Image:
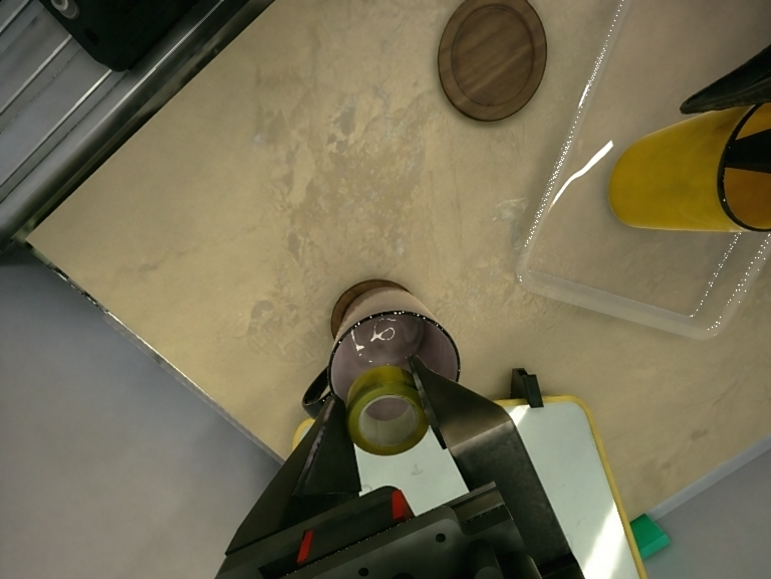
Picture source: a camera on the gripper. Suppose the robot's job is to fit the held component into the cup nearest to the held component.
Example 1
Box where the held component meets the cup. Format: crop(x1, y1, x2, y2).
crop(220, 250, 500, 530)
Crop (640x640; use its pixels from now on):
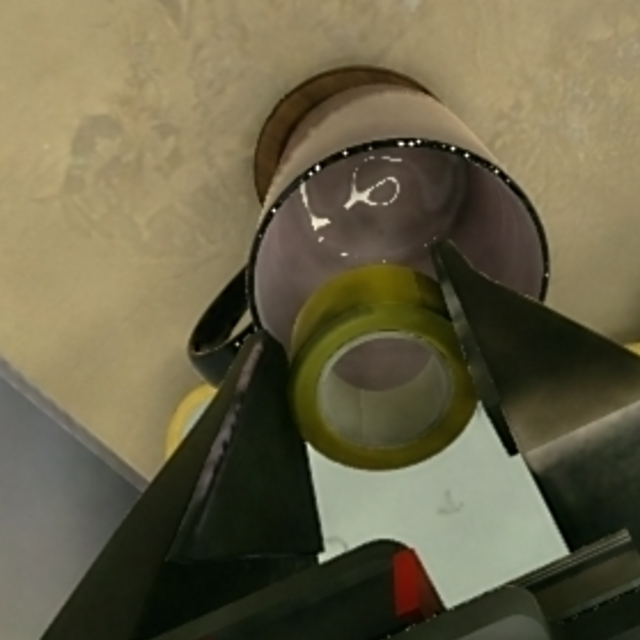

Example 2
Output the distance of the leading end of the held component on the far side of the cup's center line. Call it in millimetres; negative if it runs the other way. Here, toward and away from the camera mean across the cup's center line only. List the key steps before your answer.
Leading end at (379, 343), cup at (401, 282)
Gap along the axis ≈ 18.3 mm
Pushed straight in, it lands at (374, 304)
Its miss has a component of 17.0 px away from the camera
Scale that way ≈ 3.01 px/mm
Offset = 17.0 / 3.01 = 5.6 mm
=> 5.6

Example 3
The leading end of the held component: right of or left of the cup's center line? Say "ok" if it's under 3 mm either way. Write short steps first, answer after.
Leading end at (379, 343), cup at (401, 282)
Gap along the axis ≈ 18.3 mm
Pushed straight in, it lands at (374, 304)
Its miss has a component of 29.2 px left
Scale that way ≈ 3.37 px/mm
Offset = 29.2 / 3.37 = 8.7 mm
=> Left
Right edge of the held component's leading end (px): (466, 328)
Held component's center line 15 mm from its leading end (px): (384, 383)
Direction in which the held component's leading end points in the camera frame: [-0.07, -0.24, 0.97]
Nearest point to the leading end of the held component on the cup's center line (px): (408, 319)
